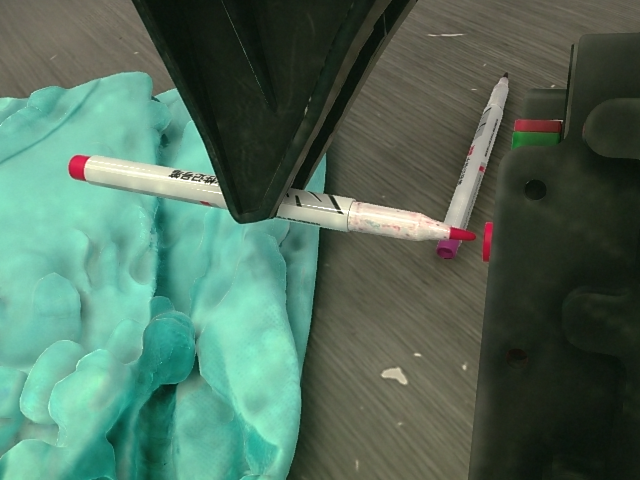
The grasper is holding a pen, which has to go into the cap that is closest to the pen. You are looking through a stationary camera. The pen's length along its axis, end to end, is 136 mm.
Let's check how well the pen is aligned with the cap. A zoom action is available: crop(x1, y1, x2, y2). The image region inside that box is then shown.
crop(390, 190, 520, 320)
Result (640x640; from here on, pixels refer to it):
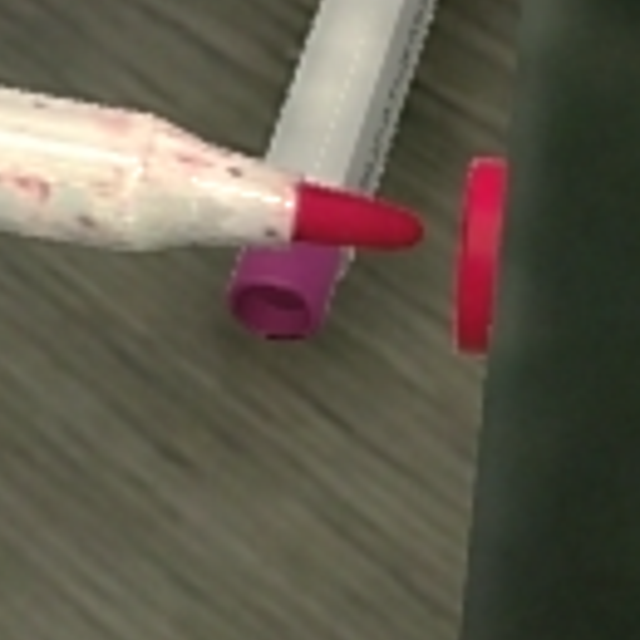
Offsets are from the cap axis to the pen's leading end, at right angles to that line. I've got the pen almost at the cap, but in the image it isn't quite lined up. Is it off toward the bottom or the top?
top
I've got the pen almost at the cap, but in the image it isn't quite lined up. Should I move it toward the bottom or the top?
bottom
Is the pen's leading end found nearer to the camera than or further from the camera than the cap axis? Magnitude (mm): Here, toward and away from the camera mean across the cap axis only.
Can't tell exactly from this view: probably between 17 mm nearer and 9 mm further. A closer look or another angle would help.
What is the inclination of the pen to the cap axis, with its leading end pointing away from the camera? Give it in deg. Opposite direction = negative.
2
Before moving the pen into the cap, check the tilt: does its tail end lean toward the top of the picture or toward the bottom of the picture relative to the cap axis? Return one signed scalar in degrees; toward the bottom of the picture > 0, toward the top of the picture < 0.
-5
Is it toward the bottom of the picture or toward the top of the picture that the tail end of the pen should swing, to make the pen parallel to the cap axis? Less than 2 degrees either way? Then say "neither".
down
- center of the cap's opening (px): (464,256)
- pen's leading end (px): (422,233)
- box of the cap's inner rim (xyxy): [455, 174, 472, 339]
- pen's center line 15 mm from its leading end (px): (160,187)
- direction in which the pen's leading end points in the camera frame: [0.94, 0.18, -0.29]
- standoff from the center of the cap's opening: 3 mm
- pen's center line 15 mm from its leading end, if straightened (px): (158,211)
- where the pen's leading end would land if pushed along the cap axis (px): (469,237)
